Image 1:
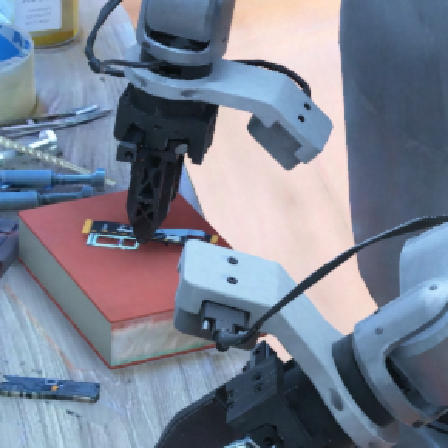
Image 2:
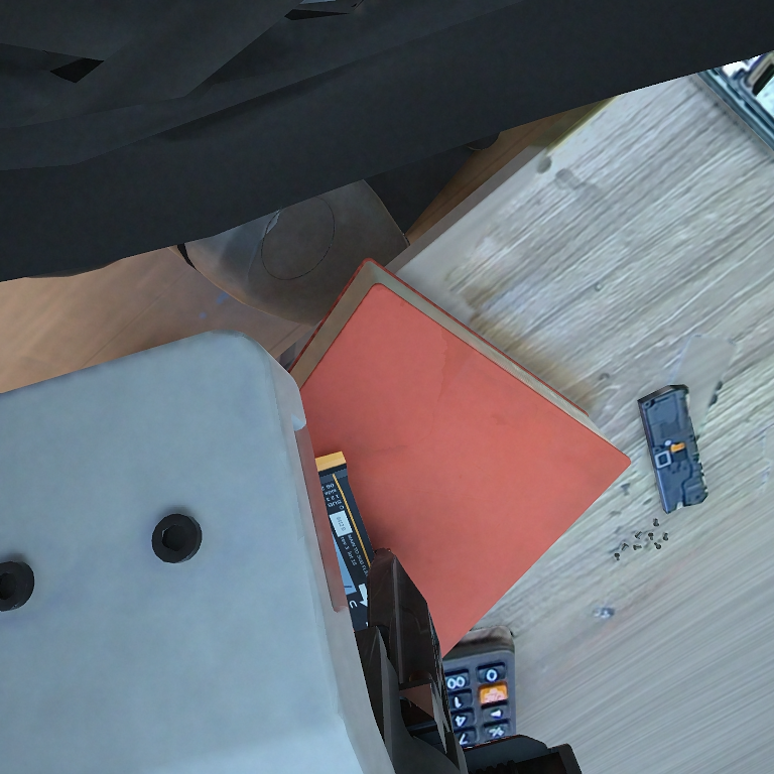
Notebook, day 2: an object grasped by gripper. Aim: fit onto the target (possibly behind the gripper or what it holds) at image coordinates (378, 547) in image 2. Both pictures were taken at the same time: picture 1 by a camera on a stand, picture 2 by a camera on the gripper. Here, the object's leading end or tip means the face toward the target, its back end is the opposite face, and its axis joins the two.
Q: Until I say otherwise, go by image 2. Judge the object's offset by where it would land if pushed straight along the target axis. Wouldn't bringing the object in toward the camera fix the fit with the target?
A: No
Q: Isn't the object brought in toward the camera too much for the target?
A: Yes
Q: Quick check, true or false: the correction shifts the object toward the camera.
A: False
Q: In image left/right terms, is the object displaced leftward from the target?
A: Yes
